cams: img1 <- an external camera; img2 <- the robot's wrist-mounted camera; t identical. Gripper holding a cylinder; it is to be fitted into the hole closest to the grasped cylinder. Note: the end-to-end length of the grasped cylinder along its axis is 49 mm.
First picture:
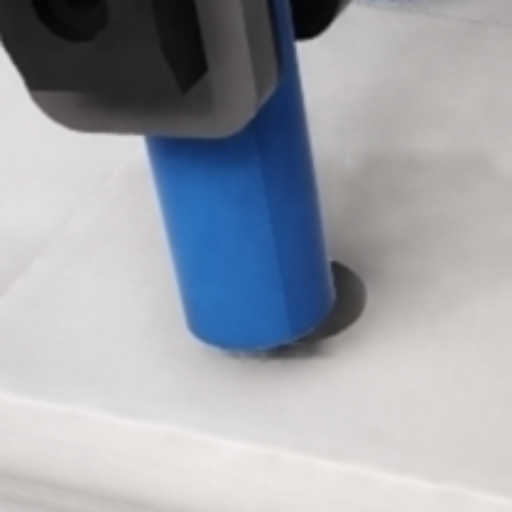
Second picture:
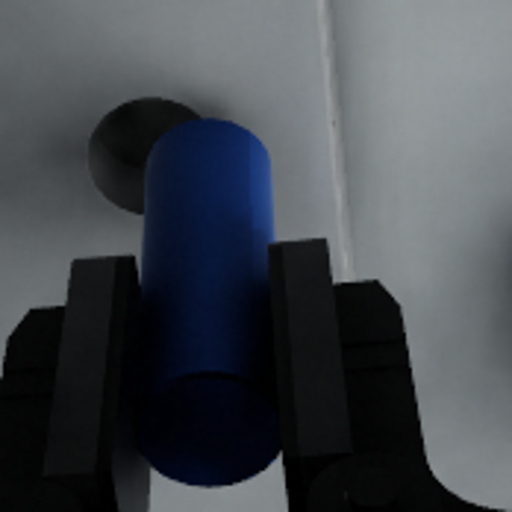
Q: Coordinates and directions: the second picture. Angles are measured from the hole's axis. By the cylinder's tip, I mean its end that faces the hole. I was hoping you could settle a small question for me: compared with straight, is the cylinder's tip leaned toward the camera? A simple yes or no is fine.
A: Yes
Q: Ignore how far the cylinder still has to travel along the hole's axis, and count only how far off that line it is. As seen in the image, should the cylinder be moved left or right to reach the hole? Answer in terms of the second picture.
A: Left
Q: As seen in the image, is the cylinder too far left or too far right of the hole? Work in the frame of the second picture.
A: Too far right
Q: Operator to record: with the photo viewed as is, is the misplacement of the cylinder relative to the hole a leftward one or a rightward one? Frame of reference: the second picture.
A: Rightward
